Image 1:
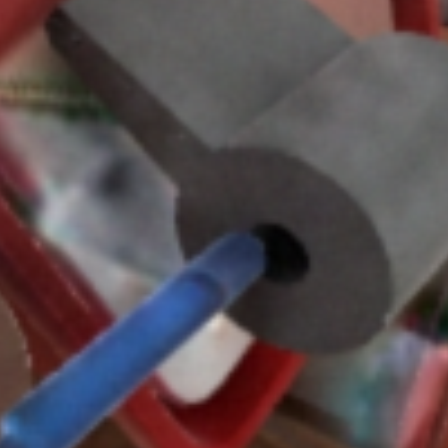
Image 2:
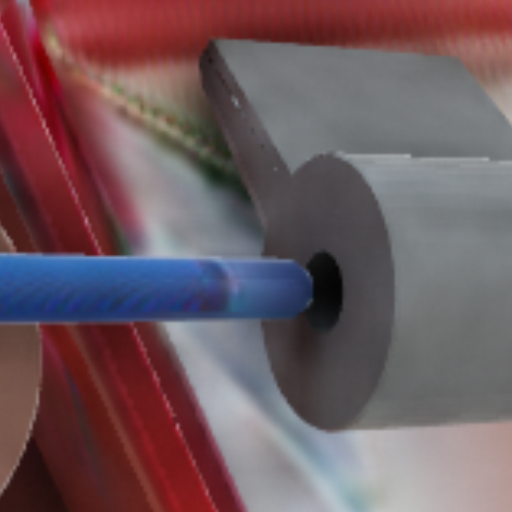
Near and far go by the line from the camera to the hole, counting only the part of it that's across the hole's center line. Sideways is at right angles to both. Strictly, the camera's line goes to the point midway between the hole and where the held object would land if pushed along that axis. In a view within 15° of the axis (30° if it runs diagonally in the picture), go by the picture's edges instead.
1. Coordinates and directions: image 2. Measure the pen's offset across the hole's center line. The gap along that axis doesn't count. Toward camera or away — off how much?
4.0 mm away from the camera.

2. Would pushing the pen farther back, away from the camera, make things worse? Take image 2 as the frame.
Yes

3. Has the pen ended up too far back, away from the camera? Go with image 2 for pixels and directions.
Yes
